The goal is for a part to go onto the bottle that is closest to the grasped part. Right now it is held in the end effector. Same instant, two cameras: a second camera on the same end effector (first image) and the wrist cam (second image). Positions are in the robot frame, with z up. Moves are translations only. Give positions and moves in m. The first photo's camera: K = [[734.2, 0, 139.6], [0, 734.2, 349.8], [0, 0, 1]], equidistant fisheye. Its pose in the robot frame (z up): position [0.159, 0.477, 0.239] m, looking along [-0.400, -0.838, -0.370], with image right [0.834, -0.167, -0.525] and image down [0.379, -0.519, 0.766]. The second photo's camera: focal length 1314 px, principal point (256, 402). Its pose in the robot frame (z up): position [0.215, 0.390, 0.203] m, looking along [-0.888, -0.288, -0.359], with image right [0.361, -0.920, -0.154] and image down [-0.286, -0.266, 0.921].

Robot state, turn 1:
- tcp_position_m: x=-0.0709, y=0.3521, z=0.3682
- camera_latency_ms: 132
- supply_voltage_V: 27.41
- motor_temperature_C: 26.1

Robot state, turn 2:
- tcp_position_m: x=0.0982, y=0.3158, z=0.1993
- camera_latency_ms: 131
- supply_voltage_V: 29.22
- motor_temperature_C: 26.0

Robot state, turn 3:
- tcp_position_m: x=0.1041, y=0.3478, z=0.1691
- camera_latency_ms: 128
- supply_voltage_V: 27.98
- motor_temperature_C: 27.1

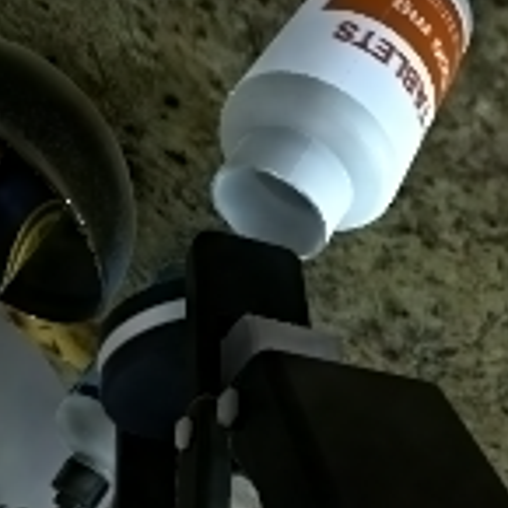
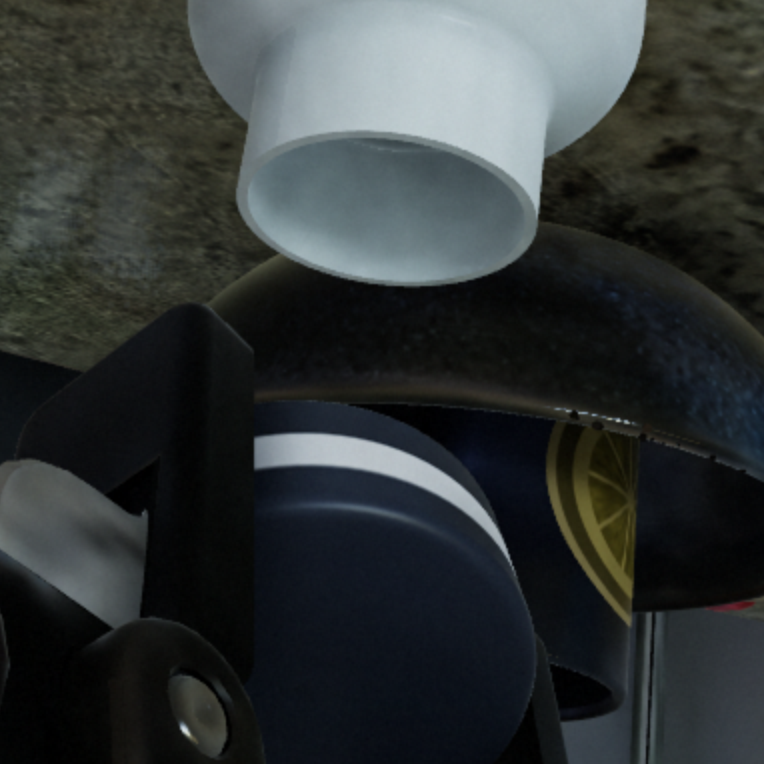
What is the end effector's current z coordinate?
0.1691 m
